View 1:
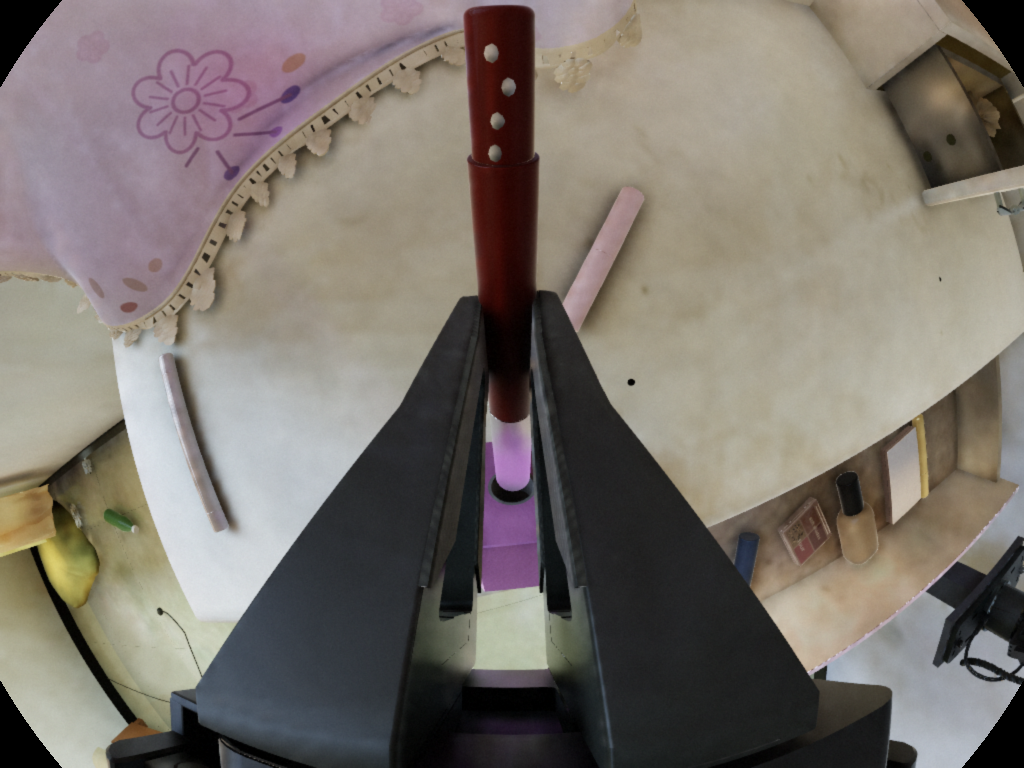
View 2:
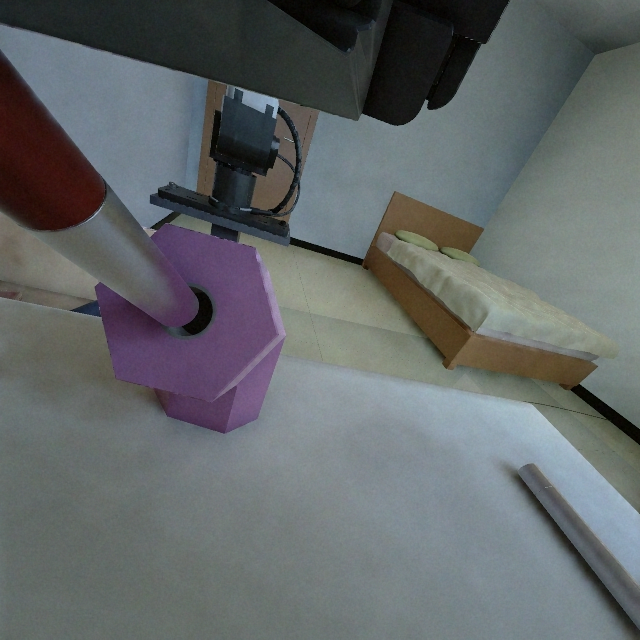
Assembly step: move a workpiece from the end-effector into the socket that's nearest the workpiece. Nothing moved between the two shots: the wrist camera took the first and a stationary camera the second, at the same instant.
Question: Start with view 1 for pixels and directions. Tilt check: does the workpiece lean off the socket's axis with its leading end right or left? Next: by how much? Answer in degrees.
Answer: 0°
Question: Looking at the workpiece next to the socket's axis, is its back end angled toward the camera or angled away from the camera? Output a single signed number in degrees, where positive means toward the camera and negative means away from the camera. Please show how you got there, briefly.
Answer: If it were straight, the workpiece would be seen about 42° from end-on
It's seen about 27° from end-on
Its back end leans 42 - 27 = 15° toward the camera, so its leading end points away from the camera
=> 15
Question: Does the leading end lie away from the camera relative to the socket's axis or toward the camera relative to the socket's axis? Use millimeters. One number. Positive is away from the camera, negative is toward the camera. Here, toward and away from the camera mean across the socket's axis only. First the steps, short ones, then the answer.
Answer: View 1: leading end at [513, 476], socket at [512, 486]
View 2: leading end at [177, 307], socket at [187, 311]
Let g be the gap along the axis, d the offset away from view 1's camera, and s the offset to the right in view 1
s ≈ 0.4 mm
In view 1 it looks 3.2 mm out along the axis: 0.65 g + 0.76 d = 3.2
In view 2 it looks -0.3 mm across the axis (down is positive): 1.0 d - 0.1 s = -0.3
Solving: g = 5.2 mm, d = -0.3 mm
=> -0.3
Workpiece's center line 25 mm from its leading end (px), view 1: [511, 438]
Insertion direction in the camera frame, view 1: [0.04, 0.82, 0.58]
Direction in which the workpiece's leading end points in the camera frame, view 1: [0.02, 0.64, 0.77]
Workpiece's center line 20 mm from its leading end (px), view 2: [140, 273]
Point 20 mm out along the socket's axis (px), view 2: [146, 301]
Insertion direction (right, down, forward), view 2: [-0.06, 0.07, 1.00]
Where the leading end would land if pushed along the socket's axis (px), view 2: [186, 309]
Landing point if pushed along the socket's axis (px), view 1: [513, 486]
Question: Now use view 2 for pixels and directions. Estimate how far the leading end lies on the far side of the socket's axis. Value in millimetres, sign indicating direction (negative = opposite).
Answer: 0.4
